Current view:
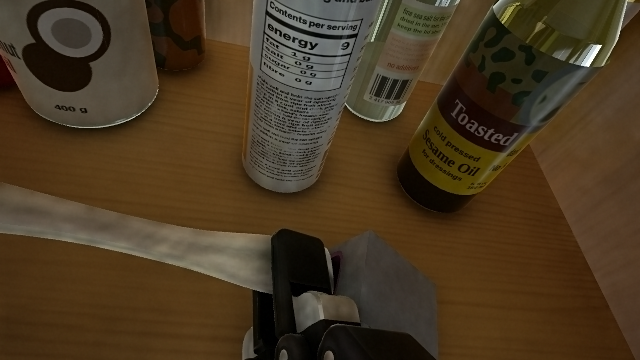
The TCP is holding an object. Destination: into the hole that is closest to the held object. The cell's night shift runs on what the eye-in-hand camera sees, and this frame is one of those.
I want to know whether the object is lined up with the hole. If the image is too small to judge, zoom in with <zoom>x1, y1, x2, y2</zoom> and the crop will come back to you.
<zoom>60, 50, 370, 360</zoom>
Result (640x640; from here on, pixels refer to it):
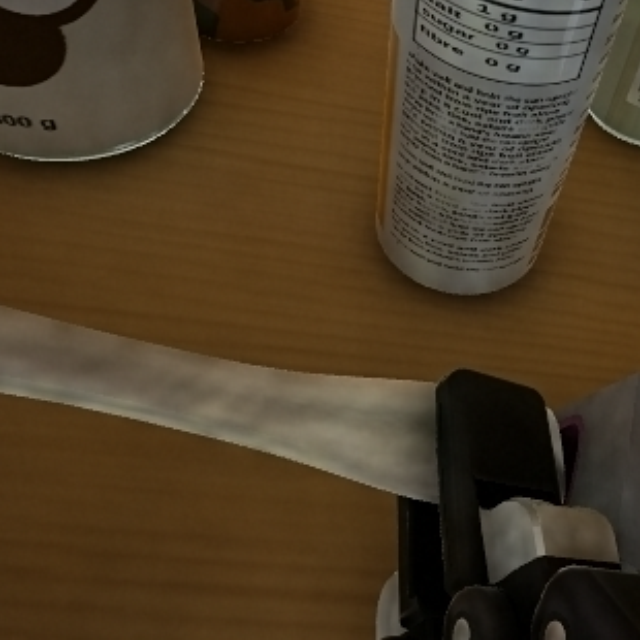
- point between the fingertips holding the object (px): [468, 403]
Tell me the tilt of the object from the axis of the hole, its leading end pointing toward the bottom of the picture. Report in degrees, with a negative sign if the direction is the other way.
-20.7
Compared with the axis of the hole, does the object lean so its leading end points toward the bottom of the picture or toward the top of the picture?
up
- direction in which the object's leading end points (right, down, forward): [0.78, 0.26, 0.56]
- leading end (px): [552, 461]
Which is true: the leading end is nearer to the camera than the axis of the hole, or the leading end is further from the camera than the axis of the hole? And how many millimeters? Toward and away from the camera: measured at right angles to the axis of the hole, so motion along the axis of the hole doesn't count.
5 mm nearer
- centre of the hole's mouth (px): [557, 472]
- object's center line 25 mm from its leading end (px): [444, 445]
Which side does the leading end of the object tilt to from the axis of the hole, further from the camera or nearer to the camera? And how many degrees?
11.0 degrees further
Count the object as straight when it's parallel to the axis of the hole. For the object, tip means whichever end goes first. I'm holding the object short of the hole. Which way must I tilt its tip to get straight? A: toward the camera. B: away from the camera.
A
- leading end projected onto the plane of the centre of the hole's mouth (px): [572, 475]
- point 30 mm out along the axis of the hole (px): [447, 392]
